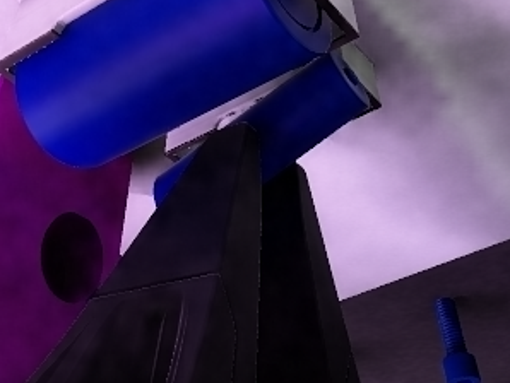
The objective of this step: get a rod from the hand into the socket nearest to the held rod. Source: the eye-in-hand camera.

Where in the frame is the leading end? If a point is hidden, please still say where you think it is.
[172, 207]
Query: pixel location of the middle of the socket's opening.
[73, 255]
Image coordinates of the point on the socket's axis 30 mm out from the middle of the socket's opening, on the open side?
[171, 210]
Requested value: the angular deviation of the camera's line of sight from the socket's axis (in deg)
45°
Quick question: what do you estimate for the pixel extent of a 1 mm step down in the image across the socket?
4.6
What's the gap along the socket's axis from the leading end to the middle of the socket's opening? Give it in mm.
30.3 mm
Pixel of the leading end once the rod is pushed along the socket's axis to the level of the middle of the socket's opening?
[73, 253]
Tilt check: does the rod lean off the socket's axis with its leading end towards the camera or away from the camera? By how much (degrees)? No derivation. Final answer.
Towards, 8°
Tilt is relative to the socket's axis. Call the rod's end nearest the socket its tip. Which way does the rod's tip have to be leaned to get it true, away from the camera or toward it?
Away
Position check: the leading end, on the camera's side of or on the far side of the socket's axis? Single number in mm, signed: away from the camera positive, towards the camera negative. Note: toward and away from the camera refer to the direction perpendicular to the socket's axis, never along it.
+0.3
